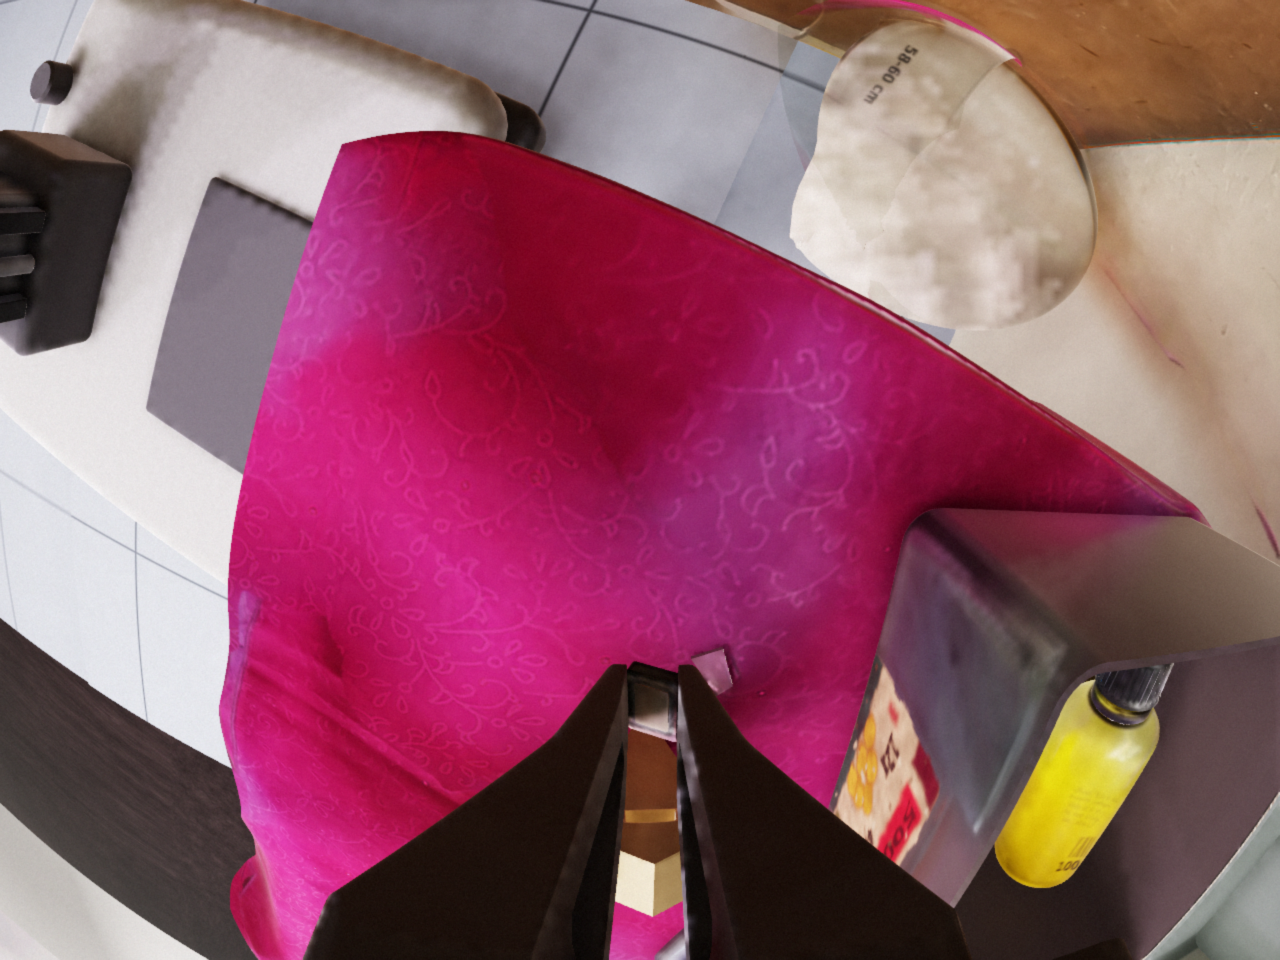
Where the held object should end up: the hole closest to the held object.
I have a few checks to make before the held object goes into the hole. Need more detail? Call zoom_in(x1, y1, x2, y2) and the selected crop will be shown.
zoom_in(530, 630, 780, 880)
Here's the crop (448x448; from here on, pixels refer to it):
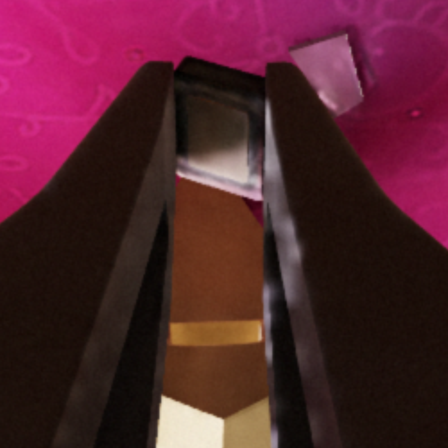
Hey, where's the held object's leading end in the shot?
(223, 181)
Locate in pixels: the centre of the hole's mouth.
(216, 333)
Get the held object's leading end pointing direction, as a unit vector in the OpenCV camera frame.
[0.01, 0.92, 0.39]
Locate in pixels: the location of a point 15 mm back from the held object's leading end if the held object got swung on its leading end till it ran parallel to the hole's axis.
(225, 74)
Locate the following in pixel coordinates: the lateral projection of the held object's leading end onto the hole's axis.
(219, 170)
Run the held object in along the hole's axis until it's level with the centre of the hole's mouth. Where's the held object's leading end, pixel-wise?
(219, 344)
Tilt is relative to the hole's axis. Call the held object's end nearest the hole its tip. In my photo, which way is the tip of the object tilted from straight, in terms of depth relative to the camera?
Away from the camera
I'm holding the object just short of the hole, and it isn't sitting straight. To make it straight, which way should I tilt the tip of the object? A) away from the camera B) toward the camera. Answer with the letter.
B
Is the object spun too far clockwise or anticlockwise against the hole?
clockwise
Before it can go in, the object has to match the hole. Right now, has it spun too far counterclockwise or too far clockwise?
clockwise
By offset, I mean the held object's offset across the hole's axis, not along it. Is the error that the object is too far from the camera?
No
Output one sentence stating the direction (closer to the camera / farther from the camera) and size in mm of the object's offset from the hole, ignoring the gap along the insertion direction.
The object is 1.8 mm closer to the camera.
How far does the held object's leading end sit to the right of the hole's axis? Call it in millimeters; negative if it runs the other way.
0.5
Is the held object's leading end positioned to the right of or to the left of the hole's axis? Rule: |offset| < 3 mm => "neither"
neither
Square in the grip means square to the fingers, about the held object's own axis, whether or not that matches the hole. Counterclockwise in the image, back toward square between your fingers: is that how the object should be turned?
Yes
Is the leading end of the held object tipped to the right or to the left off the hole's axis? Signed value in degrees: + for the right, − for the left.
1
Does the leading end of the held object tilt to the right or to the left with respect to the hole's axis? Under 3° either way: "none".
none
